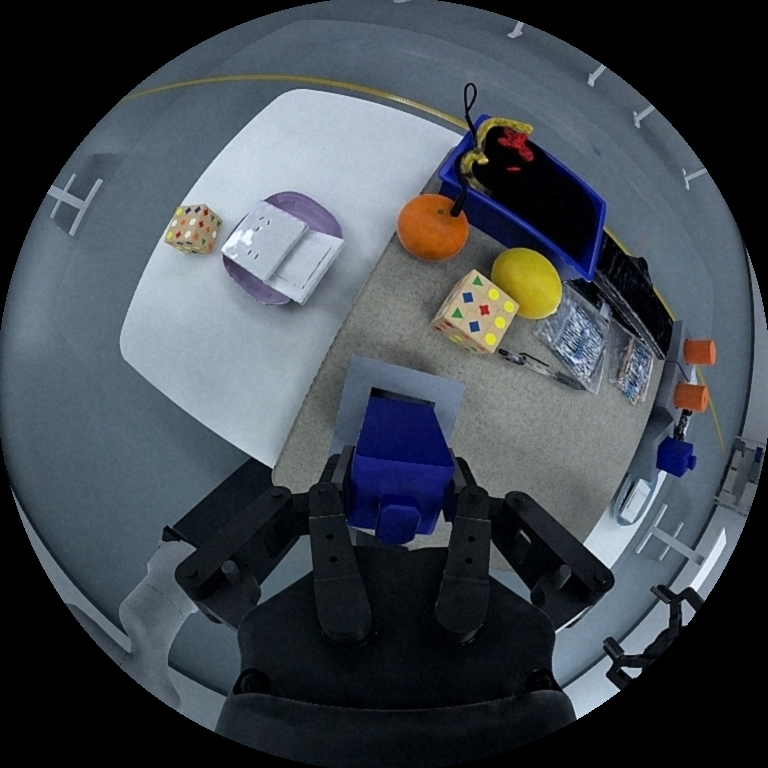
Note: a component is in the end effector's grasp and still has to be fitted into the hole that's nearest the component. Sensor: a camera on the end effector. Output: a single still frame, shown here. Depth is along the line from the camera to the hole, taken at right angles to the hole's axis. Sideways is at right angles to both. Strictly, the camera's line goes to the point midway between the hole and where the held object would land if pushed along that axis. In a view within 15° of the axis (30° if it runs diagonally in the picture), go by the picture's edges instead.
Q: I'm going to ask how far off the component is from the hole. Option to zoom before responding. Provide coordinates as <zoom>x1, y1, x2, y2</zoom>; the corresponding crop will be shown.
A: <zoom>300, 380, 500, 580</zoom>
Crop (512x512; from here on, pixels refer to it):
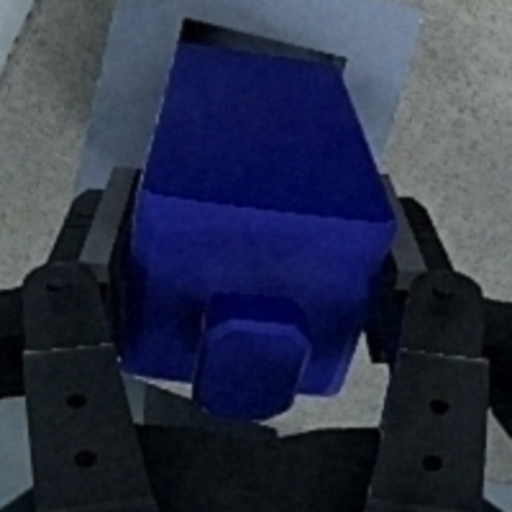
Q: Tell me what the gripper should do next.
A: Swing the component's rear end 8 degrees to the right and 8 degrees toward the viewer, pivoting on its leading end. Turn it 6 degrees clockwise, as seen from its rear end. Then slide it straight in.
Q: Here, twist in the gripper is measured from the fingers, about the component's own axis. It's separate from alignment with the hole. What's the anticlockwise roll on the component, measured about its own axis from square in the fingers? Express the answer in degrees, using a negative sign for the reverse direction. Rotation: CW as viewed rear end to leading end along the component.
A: -7
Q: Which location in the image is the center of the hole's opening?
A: (245, 119)
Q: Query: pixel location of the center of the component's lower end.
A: (246, 126)
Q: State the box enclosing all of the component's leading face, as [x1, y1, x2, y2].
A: [158, 40, 339, 202]
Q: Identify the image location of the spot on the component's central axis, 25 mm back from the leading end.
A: (246, 169)
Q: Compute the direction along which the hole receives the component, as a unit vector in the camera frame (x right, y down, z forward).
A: [-0.05, -0.09, 0.99]
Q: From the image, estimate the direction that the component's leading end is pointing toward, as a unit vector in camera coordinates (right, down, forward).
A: [0.03, -0.27, 0.96]
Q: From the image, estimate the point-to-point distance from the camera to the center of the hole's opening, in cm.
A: 20.0 cm
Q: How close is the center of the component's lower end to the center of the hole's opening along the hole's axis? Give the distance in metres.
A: Can't tell exactly at this size: roughly 0.002 to 0.023 m. A closer look would help.
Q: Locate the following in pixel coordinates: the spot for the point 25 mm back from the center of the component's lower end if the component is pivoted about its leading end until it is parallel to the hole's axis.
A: (255, 152)
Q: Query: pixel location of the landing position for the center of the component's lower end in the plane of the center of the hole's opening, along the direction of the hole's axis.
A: (243, 119)
